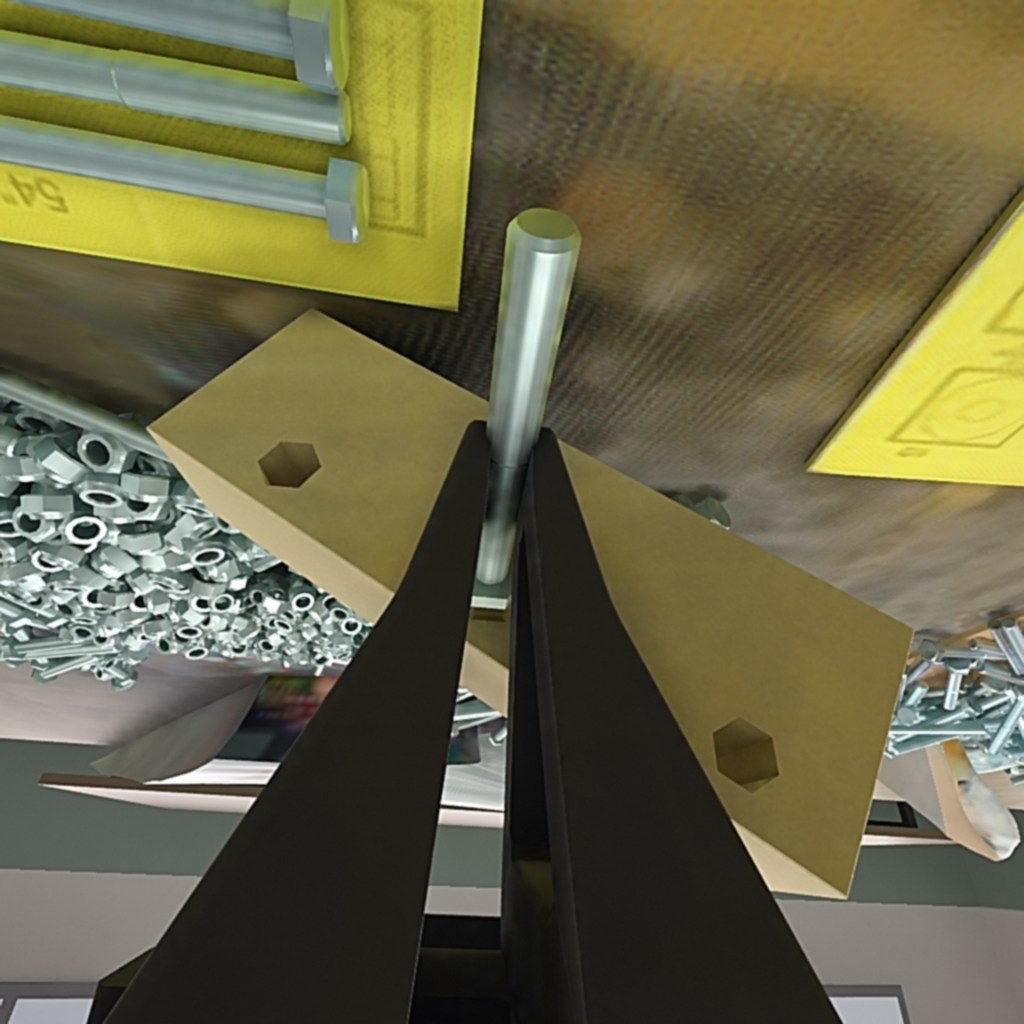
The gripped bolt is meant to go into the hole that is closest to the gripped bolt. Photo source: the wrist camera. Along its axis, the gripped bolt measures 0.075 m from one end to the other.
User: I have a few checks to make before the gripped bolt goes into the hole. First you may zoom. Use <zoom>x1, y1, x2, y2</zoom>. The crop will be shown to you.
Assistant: <zoom>280, 380, 580, 680</zoom>
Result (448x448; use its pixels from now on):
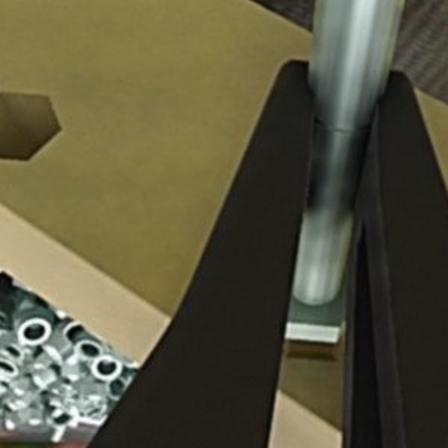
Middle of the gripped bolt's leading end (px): [311, 300]
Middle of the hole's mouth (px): [313, 315]
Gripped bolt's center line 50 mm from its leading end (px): [353, 42]
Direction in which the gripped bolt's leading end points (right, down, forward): [-0.11, 0.58, 0.81]
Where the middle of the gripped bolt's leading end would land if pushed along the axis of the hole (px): [310, 316]
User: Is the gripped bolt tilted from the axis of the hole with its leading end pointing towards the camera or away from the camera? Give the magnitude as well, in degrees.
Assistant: Towards, 3 degrees
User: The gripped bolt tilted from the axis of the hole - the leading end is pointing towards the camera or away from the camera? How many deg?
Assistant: Towards, 3 degrees
